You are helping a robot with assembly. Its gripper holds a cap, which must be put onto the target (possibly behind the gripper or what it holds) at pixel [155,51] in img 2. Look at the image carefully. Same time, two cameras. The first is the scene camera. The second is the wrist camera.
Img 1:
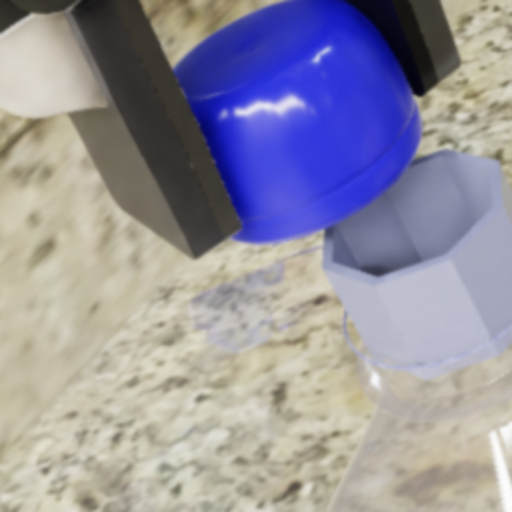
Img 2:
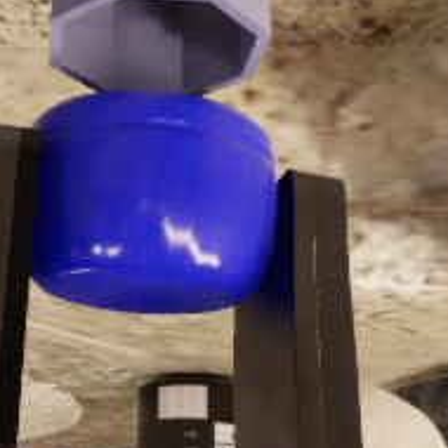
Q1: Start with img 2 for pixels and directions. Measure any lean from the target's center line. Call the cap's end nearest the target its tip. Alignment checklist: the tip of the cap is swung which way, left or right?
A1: right

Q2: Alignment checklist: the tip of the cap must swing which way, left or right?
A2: left

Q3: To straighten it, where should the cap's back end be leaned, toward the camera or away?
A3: It should be leaned toward the camera.

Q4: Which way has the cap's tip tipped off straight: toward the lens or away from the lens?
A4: Toward the lens, by 4.0°.

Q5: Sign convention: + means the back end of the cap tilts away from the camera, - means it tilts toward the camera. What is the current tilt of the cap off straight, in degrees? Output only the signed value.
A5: +4.0

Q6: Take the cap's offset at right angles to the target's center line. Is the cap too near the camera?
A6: No

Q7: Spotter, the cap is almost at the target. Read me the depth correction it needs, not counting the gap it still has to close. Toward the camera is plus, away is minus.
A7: +14.9 mm

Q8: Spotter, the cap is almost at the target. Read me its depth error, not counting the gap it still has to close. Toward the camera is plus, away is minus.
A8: -14.9 mm
